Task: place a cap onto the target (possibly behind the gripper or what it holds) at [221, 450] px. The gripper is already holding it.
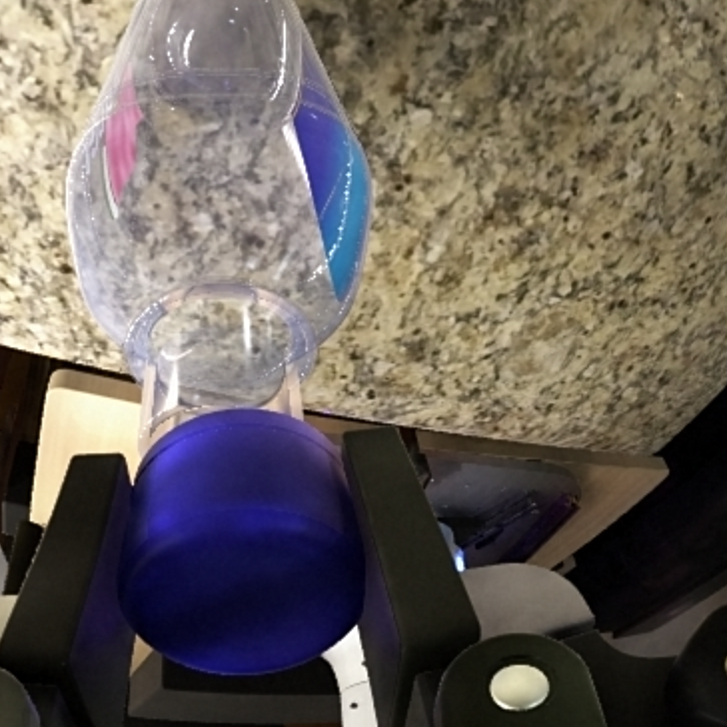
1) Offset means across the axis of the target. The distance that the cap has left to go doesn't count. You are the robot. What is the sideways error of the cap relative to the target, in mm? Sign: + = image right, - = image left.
+2.9 mm

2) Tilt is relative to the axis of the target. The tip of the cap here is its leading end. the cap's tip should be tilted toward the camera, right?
yes
